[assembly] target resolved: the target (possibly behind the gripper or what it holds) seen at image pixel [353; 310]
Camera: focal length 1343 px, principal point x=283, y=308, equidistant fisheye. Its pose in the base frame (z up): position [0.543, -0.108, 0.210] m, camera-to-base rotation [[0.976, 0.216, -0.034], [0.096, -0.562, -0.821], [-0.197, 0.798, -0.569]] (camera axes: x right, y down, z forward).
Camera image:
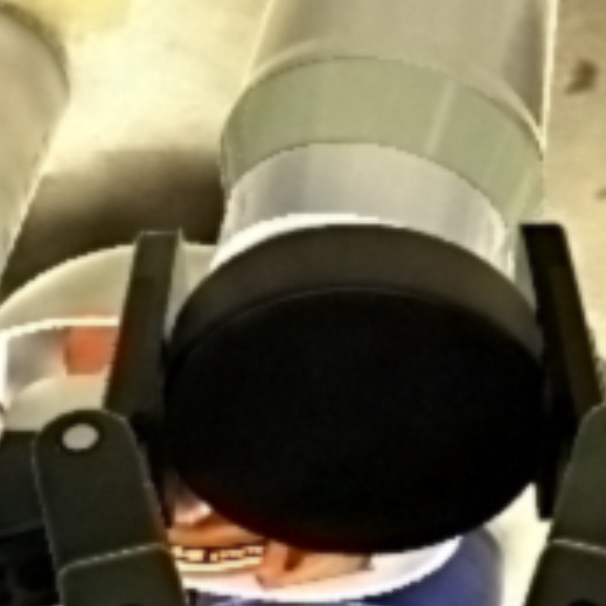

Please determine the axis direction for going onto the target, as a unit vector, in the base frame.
[0.00, 0.00, -1.00]
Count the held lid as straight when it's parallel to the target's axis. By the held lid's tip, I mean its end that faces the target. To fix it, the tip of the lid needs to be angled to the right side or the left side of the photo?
It needs to be angled to the right side.
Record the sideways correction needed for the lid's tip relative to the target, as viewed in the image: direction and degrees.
Right, 6.7°
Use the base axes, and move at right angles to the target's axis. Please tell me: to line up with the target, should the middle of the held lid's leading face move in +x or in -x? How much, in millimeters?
-x, 2.2 mm
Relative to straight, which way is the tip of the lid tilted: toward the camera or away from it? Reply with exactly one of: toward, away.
away
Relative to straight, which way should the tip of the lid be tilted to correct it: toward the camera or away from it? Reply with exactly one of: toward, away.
toward
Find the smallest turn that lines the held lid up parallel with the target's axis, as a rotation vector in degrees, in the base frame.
[14, -6, 0]
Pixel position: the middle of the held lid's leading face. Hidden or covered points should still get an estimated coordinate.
x=357, y=373
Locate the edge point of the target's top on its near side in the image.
x=371, y=216
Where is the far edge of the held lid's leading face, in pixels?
x=336, y=496
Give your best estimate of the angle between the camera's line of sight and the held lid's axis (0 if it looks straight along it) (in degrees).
43.8 degrees
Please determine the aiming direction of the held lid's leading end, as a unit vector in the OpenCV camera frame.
[0.06, -0.66, 0.75]
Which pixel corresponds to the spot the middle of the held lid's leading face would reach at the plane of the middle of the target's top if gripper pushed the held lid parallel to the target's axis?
x=369, y=314
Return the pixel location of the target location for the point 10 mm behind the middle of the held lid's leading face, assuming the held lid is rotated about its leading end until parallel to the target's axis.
x=344, y=438
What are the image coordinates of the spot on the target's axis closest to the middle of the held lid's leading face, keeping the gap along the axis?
x=341, y=368
